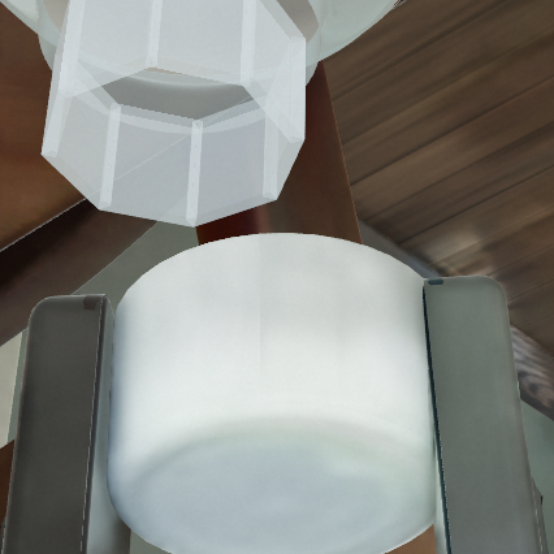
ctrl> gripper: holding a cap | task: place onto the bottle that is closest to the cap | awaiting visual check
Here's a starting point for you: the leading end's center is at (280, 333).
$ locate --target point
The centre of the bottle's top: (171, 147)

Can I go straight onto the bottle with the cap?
Not yet. Move the cap 10.8 mm to the left and 4.3 mm nearer to the camera. Then push it straight on.
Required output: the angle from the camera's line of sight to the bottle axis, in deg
50.1 degrees
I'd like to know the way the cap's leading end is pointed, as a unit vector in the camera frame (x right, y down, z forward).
[-0.03, -0.79, 0.61]
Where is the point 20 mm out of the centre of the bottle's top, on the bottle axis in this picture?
(157, 325)
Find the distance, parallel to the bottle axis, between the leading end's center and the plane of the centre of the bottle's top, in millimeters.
17.4 mm
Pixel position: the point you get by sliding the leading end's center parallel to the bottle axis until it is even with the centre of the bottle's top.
(283, 182)
